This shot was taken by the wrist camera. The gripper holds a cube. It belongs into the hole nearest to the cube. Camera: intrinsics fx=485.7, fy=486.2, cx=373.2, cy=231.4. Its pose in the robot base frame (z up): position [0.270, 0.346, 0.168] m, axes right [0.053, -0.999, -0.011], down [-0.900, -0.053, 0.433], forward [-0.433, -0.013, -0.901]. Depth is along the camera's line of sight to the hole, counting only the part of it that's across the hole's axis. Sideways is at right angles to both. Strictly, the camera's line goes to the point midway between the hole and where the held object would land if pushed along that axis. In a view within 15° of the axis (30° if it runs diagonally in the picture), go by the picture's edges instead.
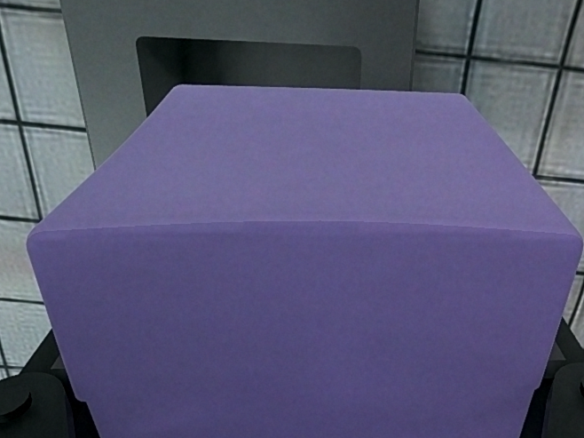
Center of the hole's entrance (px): [254, 149]
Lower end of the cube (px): [323, 212]
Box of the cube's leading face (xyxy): [171, 81, 467, 309]
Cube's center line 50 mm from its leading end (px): [320, 343]
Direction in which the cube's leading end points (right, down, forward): [-0.08, -0.53, 0.85]
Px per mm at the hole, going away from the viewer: 2.7
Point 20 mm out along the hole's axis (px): [239, 167]
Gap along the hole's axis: 40.2 mm
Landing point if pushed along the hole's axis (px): [335, 167]
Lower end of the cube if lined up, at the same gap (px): [219, 191]
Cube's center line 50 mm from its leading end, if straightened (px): [294, 321]

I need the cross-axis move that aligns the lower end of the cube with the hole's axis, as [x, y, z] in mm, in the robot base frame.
[4.7, 28.0, 0.0]

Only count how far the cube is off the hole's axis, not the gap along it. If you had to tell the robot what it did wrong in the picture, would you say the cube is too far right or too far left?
I'd say it's too far right.

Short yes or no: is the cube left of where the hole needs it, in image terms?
No

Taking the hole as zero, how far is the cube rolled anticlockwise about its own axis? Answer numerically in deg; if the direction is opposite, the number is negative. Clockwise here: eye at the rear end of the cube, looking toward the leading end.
0

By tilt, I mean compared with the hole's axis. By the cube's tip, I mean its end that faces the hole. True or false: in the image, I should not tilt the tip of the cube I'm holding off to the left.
True

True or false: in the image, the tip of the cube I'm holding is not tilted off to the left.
False

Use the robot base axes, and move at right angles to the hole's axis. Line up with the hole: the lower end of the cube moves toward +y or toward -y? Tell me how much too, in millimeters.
+y, 28.0 mm

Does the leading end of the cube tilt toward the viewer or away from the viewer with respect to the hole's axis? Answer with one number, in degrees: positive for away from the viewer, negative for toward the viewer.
-3

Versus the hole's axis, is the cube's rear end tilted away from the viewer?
Yes

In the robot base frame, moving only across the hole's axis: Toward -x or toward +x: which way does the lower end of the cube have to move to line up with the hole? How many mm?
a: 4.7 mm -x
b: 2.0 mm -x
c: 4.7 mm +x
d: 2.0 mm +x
c

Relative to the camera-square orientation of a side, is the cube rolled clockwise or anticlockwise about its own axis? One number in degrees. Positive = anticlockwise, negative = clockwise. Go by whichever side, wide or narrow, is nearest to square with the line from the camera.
1
